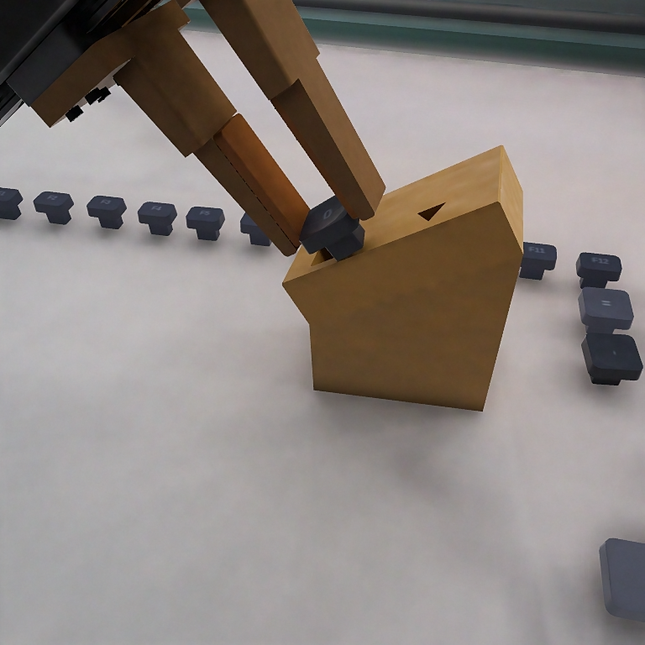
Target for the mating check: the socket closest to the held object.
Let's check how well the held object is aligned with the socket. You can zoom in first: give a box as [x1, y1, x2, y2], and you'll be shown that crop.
[290, 140, 450, 300]
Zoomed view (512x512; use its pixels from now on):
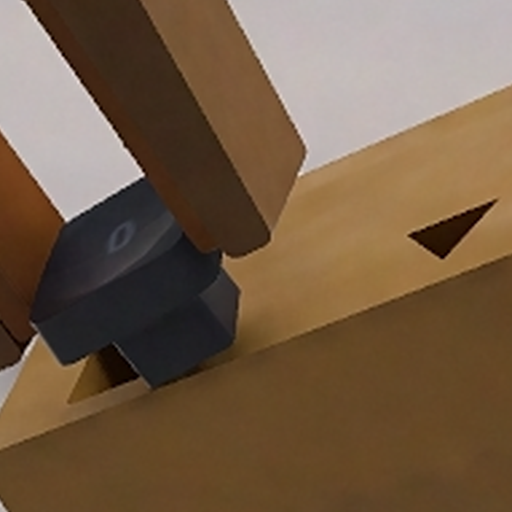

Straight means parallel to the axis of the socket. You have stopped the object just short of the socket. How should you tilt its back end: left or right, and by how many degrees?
Right, 7°

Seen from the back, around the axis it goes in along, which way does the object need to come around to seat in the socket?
Clockwise

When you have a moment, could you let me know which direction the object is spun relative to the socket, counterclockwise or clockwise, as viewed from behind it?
Counterclockwise

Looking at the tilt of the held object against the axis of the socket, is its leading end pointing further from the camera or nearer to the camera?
further

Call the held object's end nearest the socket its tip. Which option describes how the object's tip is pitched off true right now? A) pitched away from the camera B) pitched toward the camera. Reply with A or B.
A

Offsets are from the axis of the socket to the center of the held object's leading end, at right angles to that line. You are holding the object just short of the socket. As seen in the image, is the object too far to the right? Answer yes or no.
Yes

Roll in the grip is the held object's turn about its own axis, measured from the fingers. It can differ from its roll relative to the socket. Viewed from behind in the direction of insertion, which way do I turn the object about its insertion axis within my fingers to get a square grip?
Clockwise

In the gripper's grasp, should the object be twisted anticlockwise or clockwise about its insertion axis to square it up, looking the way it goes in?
Clockwise

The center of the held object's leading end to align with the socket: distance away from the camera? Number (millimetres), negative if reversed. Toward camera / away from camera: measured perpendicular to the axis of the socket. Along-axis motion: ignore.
8
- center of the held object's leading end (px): [195, 337]
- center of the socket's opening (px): [123, 359]
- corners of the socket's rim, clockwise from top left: [92, 349], [181, 313], [157, 371], [64, 407]
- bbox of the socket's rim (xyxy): [64, 313, 181, 407]
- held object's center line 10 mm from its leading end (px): [124, 250]
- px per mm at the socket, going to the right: 11.4
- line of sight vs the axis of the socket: 69 degrees
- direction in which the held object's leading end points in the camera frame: [0.59, 0.64, 0.49]
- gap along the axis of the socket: 1 mm
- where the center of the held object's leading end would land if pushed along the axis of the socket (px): [202, 350]
